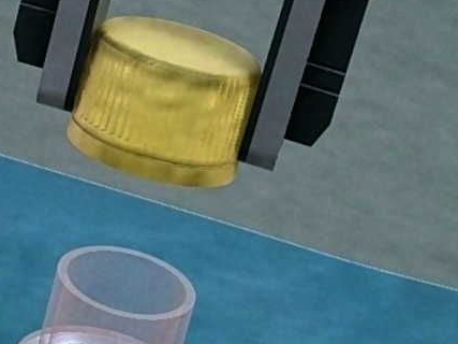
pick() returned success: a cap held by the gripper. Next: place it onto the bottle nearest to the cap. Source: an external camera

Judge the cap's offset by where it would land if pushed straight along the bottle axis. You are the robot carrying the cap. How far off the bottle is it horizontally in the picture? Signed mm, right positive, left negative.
-1.8 mm
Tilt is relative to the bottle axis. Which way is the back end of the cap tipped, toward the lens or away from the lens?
Away from the lens
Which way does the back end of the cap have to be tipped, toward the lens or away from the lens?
Toward the lens
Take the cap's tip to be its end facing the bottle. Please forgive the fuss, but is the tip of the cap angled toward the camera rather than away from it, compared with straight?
Yes
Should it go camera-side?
Yes.
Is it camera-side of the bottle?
No.
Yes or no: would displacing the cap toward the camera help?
Yes
